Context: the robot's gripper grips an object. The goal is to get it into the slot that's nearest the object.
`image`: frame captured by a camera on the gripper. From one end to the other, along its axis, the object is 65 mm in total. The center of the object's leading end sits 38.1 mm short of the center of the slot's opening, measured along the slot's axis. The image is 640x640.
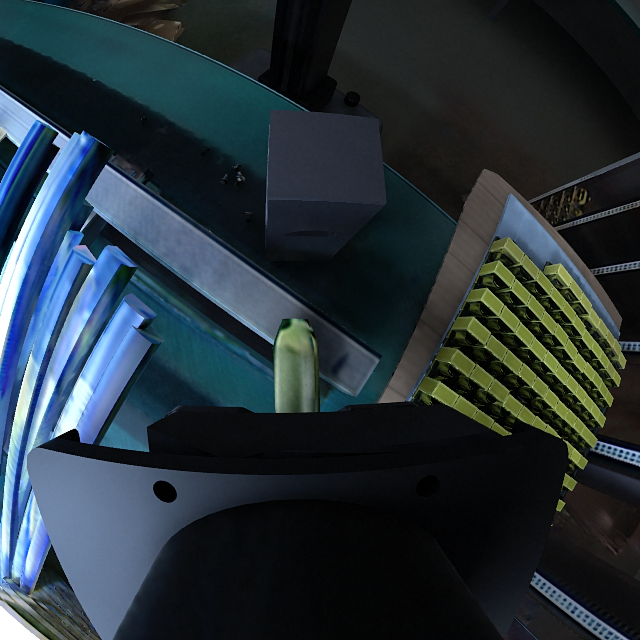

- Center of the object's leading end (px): [295, 318]
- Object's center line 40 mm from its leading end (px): [296, 408]
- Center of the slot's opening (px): [311, 233]
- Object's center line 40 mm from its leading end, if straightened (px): [298, 411]

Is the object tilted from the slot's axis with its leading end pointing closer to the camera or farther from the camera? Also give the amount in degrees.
Closer, 6 degrees

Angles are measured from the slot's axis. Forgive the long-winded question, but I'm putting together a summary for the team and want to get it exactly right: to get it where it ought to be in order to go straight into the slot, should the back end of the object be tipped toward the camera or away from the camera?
Toward
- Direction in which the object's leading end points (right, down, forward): [0.00, -1.00, -0.08]

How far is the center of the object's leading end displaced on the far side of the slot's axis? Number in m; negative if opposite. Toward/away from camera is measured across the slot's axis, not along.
-0.005

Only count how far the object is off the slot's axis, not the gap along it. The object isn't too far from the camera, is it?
No, it isn't.
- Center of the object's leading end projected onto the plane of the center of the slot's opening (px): [294, 230]
